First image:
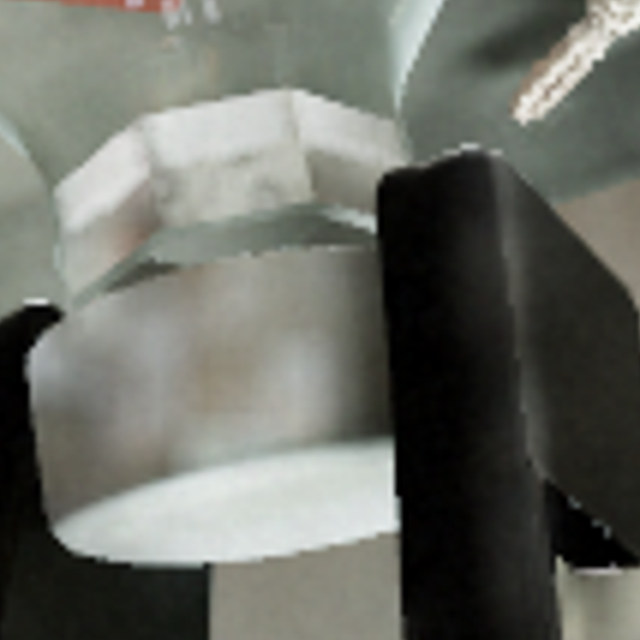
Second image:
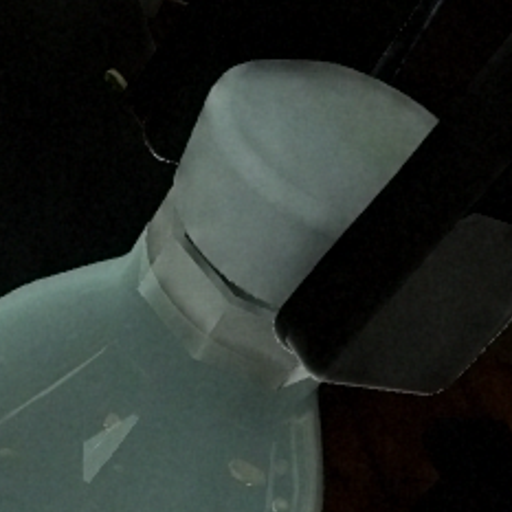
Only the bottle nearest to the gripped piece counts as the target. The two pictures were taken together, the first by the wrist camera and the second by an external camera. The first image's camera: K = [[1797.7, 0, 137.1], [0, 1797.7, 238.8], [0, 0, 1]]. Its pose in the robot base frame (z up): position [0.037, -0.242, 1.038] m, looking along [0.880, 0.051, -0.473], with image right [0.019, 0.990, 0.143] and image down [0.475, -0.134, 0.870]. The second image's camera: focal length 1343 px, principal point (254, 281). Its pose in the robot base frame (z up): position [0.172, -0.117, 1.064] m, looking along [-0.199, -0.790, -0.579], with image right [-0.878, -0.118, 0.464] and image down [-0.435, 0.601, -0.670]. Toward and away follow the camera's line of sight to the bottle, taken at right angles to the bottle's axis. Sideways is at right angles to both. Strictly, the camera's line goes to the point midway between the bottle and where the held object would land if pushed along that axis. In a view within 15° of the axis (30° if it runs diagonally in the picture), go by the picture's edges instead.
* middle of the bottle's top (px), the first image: (250, 297)
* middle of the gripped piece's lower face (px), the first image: (254, 332)
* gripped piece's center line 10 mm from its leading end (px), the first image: (281, 482)
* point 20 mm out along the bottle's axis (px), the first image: (307, 587)
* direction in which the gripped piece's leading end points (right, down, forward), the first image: [-0.15, -0.92, 0.36]
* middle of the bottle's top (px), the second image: (274, 245)
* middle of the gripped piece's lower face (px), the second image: (307, 228)
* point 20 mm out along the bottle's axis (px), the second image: (373, 102)
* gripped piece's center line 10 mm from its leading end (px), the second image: (346, 153)
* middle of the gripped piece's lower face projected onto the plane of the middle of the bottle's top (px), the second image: (291, 251)
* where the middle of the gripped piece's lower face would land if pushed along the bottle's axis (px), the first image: (245, 284)

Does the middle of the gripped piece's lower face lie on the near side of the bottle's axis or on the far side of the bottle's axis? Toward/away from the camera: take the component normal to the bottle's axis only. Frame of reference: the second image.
far side

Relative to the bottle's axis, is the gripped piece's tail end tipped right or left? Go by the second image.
left

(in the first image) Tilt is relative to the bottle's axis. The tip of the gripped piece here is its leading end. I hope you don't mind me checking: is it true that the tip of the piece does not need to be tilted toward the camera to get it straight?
Yes

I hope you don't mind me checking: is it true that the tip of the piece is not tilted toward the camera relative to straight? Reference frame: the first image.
No

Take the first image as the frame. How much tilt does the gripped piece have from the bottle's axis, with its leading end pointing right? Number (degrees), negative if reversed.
1
